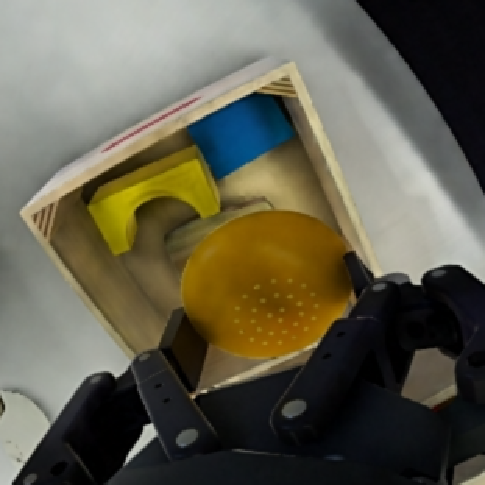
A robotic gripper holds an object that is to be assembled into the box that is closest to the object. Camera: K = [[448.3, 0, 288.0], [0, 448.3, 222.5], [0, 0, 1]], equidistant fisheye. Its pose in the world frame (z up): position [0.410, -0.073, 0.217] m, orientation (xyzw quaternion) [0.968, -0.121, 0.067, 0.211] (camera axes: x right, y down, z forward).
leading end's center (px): (267, 282)
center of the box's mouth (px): (219, 266)
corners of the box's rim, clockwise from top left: (29, 216), (288, 74), (387, 304), (175, 402)
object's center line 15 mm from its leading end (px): (274, 304)
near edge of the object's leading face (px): (256, 209)
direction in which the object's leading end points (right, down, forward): [-0.22, -0.47, 0.85]
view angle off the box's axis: 29°
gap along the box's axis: 15 mm
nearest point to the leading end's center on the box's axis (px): (221, 284)
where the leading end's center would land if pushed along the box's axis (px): (262, 265)

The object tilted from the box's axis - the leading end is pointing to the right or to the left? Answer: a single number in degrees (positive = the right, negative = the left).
-2

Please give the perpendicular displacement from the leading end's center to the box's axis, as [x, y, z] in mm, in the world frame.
[-18.3, 5.2, 0.0]

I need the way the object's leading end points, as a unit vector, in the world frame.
[-0.02, 0.10, -0.99]

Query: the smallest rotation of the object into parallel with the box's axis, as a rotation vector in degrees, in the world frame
[-6, -1, 0]

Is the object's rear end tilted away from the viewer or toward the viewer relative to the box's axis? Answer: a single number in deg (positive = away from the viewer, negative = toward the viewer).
6

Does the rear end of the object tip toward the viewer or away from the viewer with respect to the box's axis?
away

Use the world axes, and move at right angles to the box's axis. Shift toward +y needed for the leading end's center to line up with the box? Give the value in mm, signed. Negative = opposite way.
5

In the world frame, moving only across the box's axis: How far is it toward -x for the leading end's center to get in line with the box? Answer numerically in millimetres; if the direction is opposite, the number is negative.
18

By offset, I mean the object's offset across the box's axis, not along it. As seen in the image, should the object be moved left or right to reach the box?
Left

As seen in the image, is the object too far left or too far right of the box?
Too far right

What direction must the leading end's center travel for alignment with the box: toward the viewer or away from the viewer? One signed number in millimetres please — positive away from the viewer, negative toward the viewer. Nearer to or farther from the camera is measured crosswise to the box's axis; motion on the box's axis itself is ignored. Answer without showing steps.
-3

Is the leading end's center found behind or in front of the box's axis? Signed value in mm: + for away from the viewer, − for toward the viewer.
3
